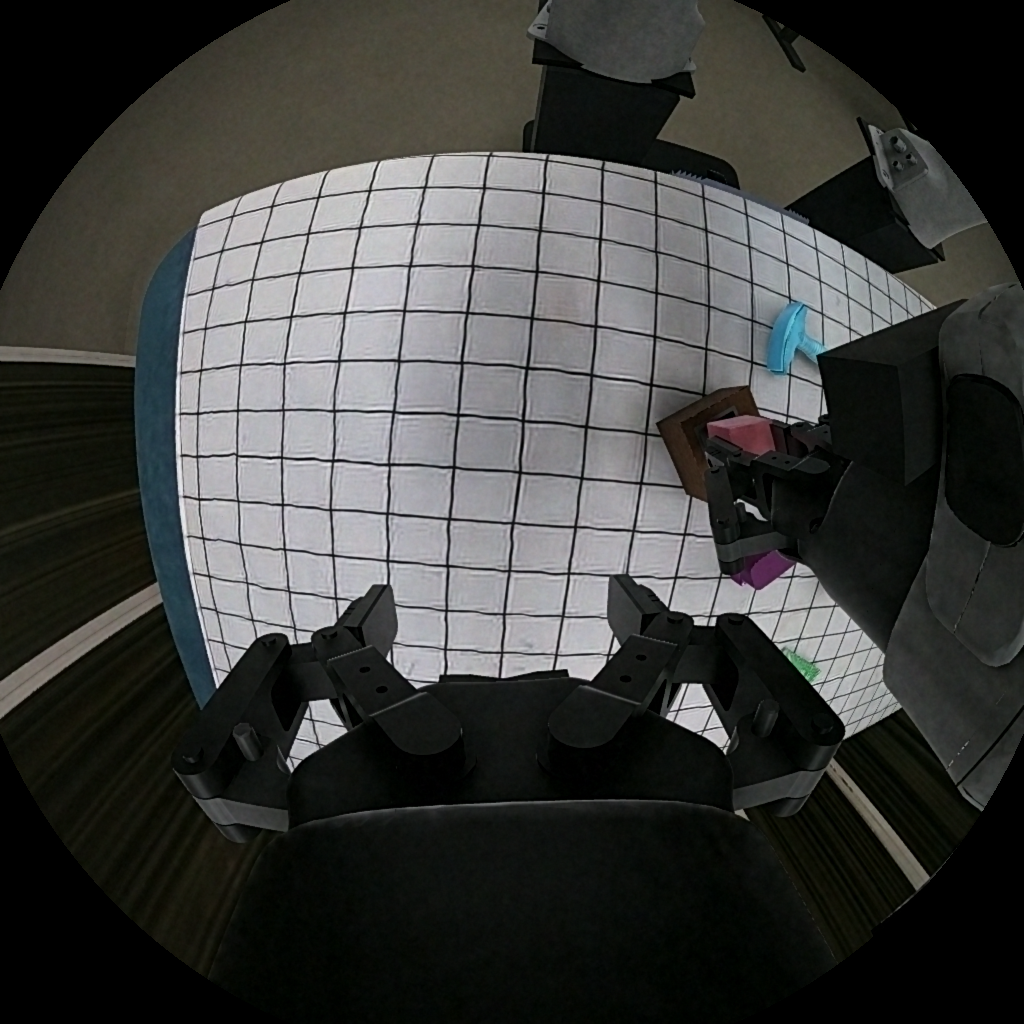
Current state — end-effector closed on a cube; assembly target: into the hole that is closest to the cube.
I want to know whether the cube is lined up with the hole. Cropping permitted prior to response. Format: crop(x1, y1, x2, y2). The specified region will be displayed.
crop(660, 400, 770, 510)
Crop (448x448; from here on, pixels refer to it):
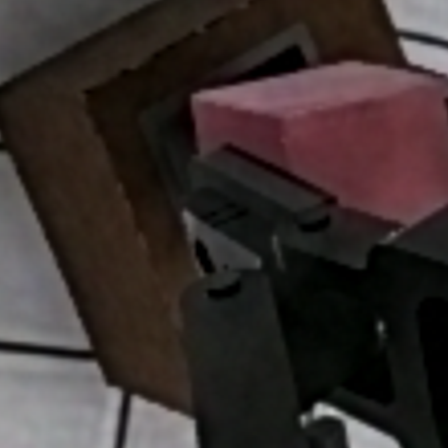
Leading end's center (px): (286, 170)
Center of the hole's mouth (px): (263, 167)
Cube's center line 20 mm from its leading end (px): (344, 188)
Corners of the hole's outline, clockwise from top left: (155, 123), (298, 41), (361, 210), (224, 295)
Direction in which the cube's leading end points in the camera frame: [0.06, -0.31, 0.95]
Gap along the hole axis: 11 mm
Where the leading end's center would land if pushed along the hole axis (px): (252, 166)
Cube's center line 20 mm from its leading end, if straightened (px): (355, 178)
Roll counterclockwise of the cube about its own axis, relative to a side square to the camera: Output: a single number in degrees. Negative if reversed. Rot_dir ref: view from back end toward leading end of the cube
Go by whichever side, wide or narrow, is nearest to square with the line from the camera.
26
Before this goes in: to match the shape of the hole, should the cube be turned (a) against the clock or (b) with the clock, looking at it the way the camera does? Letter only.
a
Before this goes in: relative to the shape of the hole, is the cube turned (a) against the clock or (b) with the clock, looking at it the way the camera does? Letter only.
b
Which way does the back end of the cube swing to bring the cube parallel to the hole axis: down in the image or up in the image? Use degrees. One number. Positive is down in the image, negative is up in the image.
-5
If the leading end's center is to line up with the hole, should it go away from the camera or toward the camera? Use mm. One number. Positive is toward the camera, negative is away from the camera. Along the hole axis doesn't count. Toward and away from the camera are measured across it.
-2
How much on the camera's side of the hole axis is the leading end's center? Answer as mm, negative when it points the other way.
2
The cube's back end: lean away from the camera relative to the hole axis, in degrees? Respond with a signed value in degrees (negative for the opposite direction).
-6
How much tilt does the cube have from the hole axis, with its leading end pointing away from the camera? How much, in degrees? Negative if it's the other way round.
6
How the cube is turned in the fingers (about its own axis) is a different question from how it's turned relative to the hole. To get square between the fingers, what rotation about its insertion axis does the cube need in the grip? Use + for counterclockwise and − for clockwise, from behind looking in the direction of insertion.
10°
